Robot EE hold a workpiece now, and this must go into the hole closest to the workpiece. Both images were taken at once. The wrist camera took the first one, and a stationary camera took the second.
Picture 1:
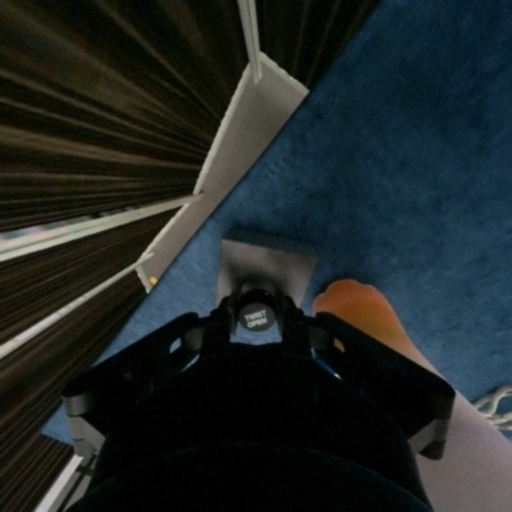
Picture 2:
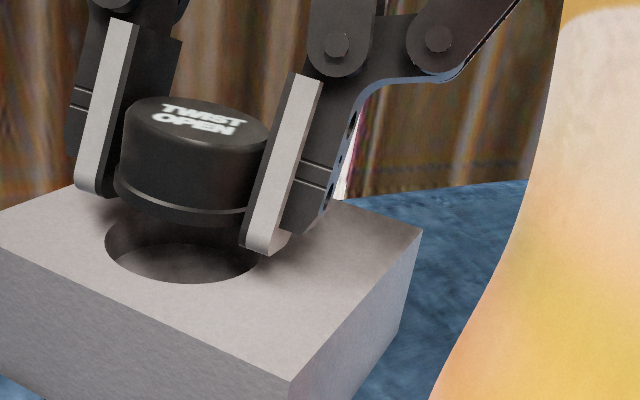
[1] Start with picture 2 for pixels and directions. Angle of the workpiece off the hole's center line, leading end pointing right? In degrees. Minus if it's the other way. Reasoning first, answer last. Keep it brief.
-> Leading end at (190,192)
10 mm back along its center line: (198,150)
If it were straight, that would be at (194,150)
The difference has a component of 4.3 px right
At about 4.74 px/mm, that's 4.3 / 4.74 = 0.9 mm
Its back end leans asin(0.9 / 10) = 5° that way, so its leading end points left
=> -5
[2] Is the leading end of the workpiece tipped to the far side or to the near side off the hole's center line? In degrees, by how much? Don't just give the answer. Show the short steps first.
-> If it were straight, the workpiece would be seen about 65° from end-on
It's seen about 67° from end-on
Its back end leans 67 - 65 = 2° to the far side, so its leading end points to the near side
=> near side, 2°
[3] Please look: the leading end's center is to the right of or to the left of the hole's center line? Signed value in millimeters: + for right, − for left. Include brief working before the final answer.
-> Leading end at (190,192), hole at (185,242)
Gap along the axis ≈ 12.6 mm
Pushed straight in, it lands at (186,242)
Its miss has a component of 0.8 px right
Scale that way ≈ 4.46 px/mm
Offset = 0.8 / 4.46 = 0.2 mm
=> 0.2
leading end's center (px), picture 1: (257,304)
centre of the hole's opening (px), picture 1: (258,295)
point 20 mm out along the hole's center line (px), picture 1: (256,310)
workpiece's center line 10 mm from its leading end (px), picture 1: (257,312)
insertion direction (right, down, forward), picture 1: [0.09, -0.43, 0.90]
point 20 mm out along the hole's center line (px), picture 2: (192,161)
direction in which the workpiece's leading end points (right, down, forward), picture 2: [-0.24, 0.90, 0.37]
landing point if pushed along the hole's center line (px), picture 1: (258,295)
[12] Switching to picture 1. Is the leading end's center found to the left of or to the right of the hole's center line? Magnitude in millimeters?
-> right, 0.2 mm
